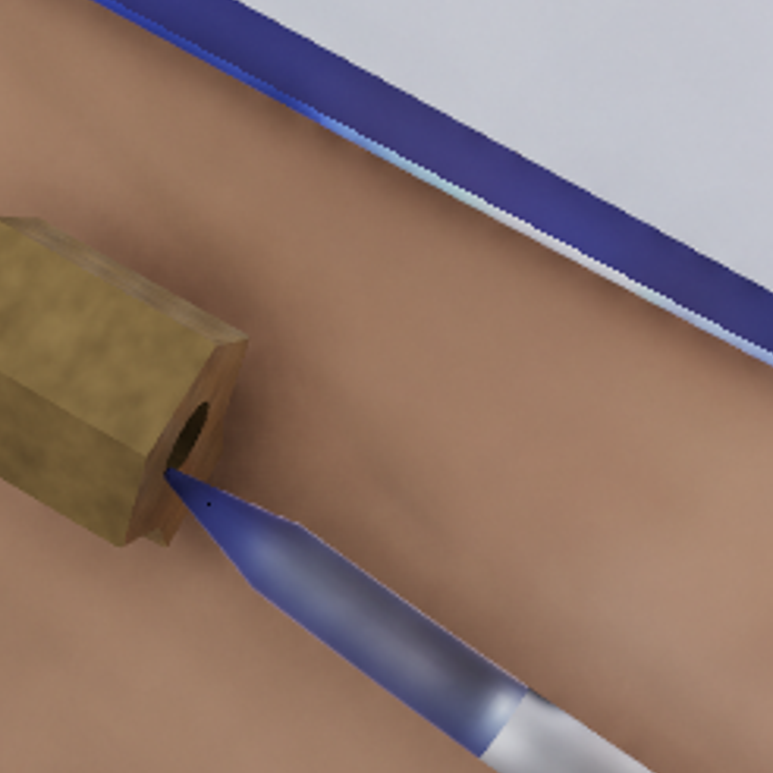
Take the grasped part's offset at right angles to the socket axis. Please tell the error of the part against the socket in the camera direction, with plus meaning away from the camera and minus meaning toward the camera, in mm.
-3.3 mm
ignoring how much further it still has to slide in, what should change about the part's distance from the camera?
make it farther
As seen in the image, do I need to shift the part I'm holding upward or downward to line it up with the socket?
upward
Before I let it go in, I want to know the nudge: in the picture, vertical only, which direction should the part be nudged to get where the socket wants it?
Up
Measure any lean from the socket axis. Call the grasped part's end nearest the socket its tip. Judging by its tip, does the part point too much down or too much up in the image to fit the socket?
up
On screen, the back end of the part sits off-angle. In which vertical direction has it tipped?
Down
